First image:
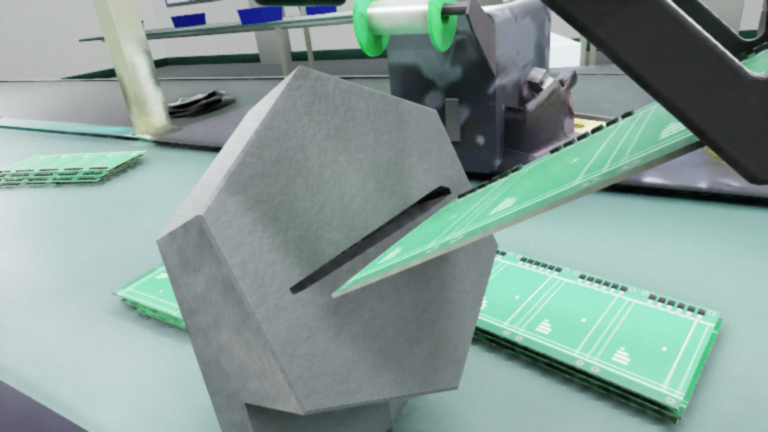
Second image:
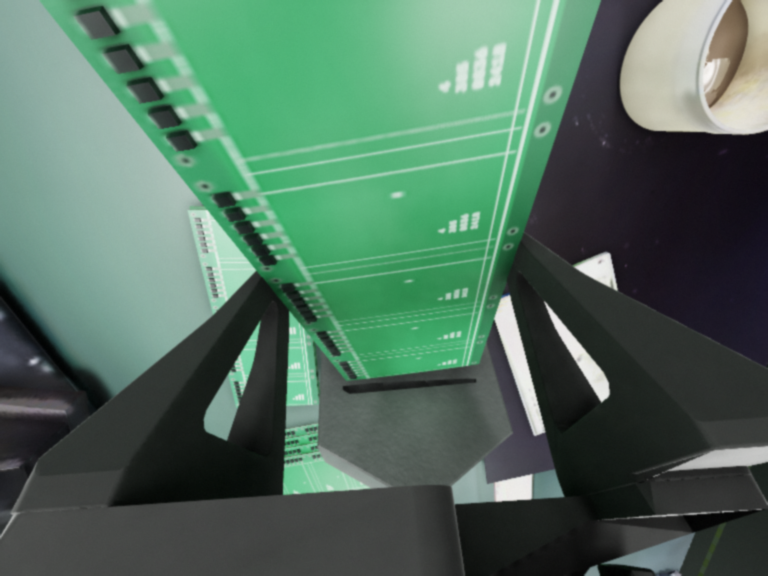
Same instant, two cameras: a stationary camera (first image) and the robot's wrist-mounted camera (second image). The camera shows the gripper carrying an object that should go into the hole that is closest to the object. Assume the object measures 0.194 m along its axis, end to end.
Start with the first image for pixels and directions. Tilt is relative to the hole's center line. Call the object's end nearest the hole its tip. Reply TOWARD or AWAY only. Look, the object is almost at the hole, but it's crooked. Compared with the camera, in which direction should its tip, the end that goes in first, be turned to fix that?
AWAY

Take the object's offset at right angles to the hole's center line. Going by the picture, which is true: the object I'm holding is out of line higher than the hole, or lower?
lower

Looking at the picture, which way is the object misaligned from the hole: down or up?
Down

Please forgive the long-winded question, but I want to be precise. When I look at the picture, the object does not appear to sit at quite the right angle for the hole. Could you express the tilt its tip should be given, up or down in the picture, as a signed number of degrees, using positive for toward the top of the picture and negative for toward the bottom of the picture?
+8°

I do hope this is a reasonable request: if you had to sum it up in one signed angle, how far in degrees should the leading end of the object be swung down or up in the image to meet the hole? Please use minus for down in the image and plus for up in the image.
+8°

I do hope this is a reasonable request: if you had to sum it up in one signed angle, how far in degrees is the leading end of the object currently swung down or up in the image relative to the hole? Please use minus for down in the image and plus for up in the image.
-8°

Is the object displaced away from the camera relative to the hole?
Yes

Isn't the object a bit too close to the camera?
No

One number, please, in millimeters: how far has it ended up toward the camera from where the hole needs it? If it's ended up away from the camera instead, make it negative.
-0.7 mm
